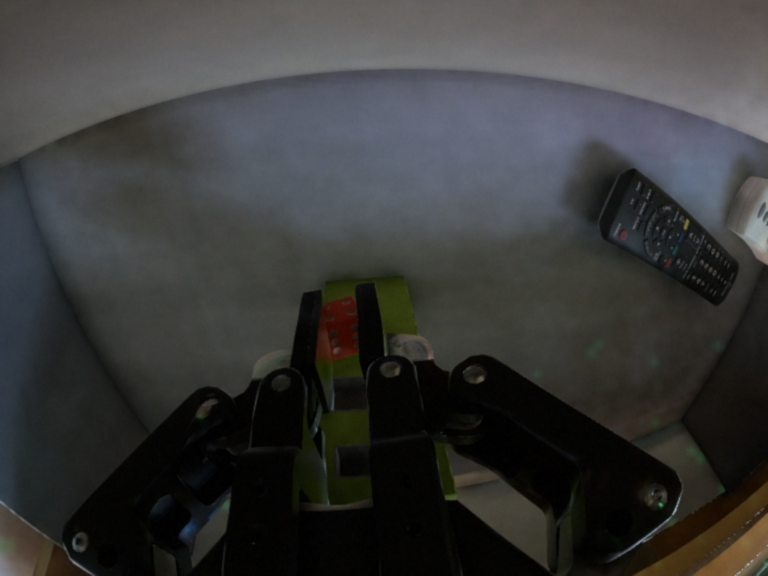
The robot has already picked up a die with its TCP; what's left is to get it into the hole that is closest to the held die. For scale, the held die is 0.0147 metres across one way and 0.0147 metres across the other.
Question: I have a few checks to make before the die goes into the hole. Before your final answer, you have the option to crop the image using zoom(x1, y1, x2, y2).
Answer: zoom(230, 270, 420, 460)
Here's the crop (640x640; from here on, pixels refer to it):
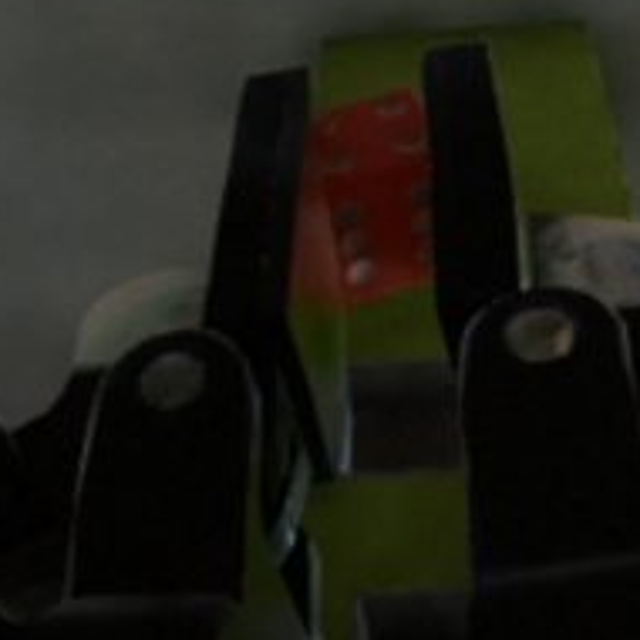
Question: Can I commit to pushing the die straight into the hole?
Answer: Not yet. Tilt the die's back end 3° to the right and 3° toward the viewer, pivoting on its leading end. Twist it 16° clockwise, as seen from its back end. Then guide it straight in.
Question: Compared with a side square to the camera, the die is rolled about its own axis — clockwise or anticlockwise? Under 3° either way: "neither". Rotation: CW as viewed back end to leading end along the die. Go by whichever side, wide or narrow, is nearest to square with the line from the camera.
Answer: Anticlockwise
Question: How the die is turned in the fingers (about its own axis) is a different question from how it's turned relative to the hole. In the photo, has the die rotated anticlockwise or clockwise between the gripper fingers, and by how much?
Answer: It has rotated 15° anticlockwise between the fingers.
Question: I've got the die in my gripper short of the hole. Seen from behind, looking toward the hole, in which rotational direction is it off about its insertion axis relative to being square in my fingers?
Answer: Counter-clockwise
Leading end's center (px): (385, 249)
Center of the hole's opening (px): (411, 414)
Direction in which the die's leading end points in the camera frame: [0.10, 0.86, 0.50]
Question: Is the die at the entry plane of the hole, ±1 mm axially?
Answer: No
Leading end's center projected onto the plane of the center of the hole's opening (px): (408, 416)
